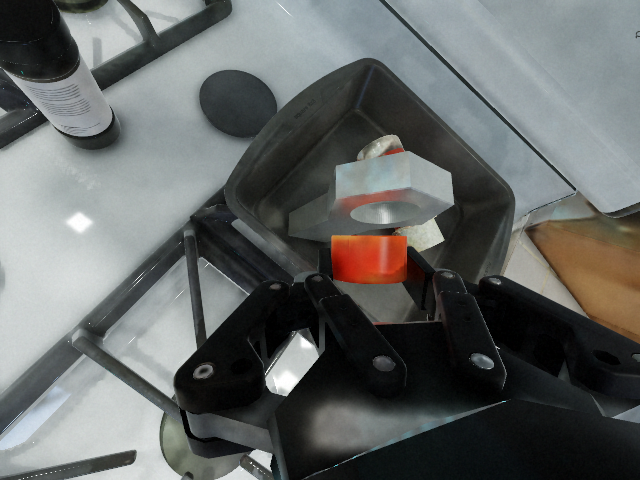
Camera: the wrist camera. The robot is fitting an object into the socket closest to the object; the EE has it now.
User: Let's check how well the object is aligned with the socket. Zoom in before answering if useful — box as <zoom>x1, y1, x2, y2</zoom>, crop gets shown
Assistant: <zoom>240, 160, 460, 380</zoom>
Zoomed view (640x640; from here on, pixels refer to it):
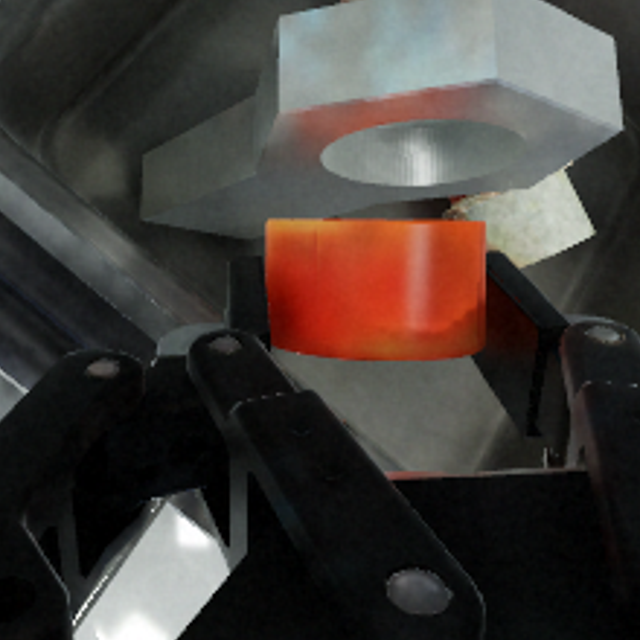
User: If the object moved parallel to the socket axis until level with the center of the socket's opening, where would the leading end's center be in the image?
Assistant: (371, 134)
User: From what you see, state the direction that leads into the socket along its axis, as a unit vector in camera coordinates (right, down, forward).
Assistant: [0.02, -0.97, 0.23]
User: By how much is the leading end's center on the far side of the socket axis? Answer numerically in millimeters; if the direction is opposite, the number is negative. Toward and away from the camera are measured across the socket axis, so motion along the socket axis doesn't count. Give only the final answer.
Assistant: -15.4
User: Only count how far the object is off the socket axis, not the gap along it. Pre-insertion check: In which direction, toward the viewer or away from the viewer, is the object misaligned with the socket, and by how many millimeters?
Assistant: Toward the viewer, 15.4 mm
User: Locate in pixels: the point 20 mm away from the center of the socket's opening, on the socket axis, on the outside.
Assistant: (424, 244)
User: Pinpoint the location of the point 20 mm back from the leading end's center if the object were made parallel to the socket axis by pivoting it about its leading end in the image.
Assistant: (376, 320)
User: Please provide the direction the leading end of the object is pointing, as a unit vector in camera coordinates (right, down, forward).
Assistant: [0.01, -1.00, -0.02]
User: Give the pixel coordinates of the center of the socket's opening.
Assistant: (421, 156)
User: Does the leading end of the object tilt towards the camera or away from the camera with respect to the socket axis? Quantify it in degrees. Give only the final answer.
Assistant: towards, 14 degrees
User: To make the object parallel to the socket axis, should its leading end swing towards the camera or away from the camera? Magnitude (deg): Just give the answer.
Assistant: away, 14 degrees
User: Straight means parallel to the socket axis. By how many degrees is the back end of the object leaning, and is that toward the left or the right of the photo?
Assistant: 3°, toward the left.
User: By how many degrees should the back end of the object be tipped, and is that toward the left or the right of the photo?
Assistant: 3°, toward the right.
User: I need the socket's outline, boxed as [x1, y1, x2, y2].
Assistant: [321, 119, 526, 185]
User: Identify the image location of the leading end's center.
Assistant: (373, 220)
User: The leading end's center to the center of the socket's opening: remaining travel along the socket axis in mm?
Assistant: 18.1 mm
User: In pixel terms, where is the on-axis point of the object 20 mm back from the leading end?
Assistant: (372, 320)
